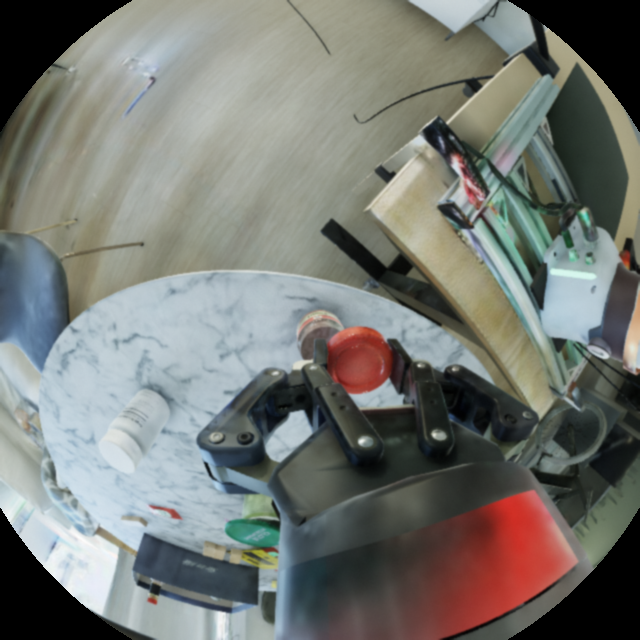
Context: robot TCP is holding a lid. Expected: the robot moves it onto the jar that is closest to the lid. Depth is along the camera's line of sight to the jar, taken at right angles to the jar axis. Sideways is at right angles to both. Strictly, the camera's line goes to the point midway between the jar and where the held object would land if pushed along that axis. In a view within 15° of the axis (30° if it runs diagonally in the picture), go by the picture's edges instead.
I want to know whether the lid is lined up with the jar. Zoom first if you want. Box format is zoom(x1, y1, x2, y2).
zoom(260, 280, 430, 450)
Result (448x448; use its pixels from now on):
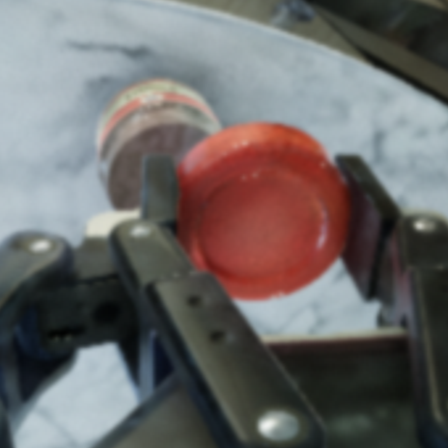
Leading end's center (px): (255, 202)
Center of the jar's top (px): (170, 183)
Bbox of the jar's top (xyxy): [107, 123, 233, 239]
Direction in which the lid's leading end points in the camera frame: [0.00, -0.38, 0.92]
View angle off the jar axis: 24°
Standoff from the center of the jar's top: 44.7 mm
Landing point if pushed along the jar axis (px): (220, 142)

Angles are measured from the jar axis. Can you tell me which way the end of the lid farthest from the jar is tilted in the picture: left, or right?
Left

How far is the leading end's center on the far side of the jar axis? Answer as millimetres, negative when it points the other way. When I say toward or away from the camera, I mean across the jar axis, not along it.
-6.0

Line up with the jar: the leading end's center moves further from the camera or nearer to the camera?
Further

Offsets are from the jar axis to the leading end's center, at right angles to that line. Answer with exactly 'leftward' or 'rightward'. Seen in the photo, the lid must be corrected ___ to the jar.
leftward

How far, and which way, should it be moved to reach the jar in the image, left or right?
19.5 mm left

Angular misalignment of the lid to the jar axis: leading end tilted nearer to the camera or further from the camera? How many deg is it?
Nearer, 3°

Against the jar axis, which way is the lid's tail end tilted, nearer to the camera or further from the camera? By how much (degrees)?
Further, 3°
